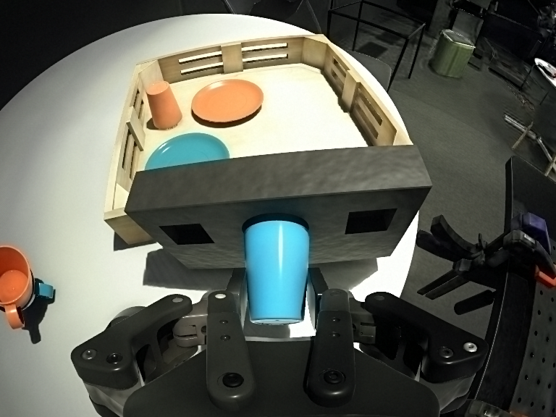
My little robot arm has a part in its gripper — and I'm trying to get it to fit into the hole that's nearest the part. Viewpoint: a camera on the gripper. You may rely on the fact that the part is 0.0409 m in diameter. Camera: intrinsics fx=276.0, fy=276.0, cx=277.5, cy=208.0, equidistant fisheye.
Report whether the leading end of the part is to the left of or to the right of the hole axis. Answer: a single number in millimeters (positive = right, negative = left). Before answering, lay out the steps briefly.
Leading end at (276, 235), hole at (275, 229)
Gap along the axis ≈ 2.9 mm
Pushed straight in, it lands at (276, 231)
Its miss has a component of 1.1 px right
Scale that way ≈ 1.6 px/mm
Offset = 1.1 / 1.6 = 0.7 mm
Answer: 0.7
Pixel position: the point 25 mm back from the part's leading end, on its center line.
(276, 273)
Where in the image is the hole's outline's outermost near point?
(275, 212)
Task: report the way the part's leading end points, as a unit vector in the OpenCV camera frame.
[-0.01, -0.86, 0.51]
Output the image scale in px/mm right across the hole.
1.6
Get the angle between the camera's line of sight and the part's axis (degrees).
65
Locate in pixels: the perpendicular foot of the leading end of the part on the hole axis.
(275, 233)
